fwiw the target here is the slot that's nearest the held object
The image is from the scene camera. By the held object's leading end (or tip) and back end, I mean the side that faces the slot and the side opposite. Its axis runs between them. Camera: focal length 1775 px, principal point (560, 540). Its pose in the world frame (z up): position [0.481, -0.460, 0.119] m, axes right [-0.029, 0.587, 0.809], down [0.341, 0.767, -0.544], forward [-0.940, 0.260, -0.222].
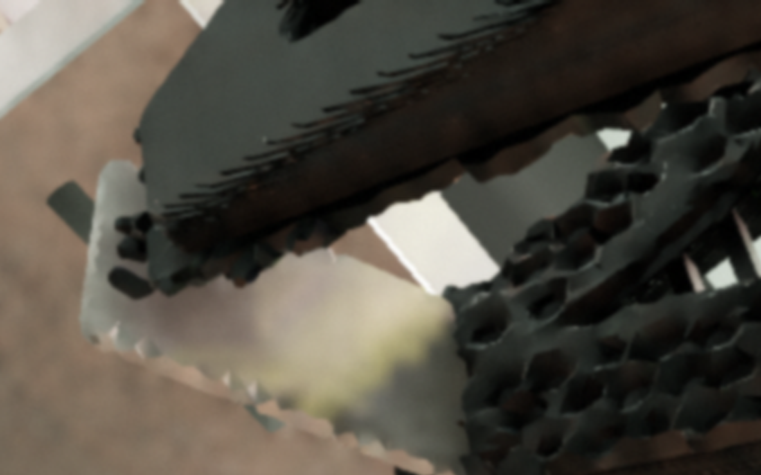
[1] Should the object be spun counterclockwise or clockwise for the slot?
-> Clockwise
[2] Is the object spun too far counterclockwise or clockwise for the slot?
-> Counterclockwise
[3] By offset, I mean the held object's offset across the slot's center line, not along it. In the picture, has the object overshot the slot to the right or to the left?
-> It has overshot to the right.
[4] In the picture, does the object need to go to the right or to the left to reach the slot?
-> It needs to go to the left.
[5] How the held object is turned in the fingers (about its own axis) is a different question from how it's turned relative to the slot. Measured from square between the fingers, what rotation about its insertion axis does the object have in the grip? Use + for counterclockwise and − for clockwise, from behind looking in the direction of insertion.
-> 24.6°
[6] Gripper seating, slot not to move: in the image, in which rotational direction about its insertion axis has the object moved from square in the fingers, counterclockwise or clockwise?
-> Counterclockwise
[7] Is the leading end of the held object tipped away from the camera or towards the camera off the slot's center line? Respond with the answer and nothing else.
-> Towards
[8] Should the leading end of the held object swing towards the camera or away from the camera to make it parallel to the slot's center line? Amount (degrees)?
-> 15.6° away
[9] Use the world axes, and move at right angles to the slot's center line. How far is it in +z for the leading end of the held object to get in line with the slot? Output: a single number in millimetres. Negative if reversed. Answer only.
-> -22.1
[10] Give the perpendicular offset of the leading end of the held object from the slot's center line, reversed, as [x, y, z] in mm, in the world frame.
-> [-2.7, 9.4, -22.1]
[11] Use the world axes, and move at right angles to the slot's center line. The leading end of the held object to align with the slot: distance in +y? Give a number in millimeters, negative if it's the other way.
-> +9.4
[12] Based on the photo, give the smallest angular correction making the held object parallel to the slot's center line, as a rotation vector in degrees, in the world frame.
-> [3, -9, -12]
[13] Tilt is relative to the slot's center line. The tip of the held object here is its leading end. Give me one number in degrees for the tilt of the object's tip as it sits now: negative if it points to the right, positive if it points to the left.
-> +1.7°
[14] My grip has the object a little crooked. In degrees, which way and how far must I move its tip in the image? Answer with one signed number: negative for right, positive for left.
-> -1.7°
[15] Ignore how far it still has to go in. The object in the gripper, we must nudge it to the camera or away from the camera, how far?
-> Away from the camera, 22.4 mm.
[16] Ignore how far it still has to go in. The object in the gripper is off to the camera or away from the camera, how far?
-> To the camera, 22.4 mm.
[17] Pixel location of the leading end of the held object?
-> (289, 236)
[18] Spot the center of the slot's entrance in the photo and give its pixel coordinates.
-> (176, 312)
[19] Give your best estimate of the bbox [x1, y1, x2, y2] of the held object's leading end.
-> [99, 147, 461, 315]
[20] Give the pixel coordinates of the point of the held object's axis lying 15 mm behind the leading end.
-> (292, 371)
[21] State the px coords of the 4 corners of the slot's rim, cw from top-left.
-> (42, 199), (70, 177), (298, 416), (271, 435)
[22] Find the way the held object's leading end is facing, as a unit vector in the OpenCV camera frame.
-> [-0.11, -0.74, 0.66]
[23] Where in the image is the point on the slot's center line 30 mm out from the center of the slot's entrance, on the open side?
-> (158, 469)
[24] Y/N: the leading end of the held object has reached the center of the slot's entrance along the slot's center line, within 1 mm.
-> No
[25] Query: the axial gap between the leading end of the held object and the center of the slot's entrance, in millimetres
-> 32.1
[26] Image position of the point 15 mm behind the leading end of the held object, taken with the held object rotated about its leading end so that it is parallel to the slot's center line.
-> (290, 322)
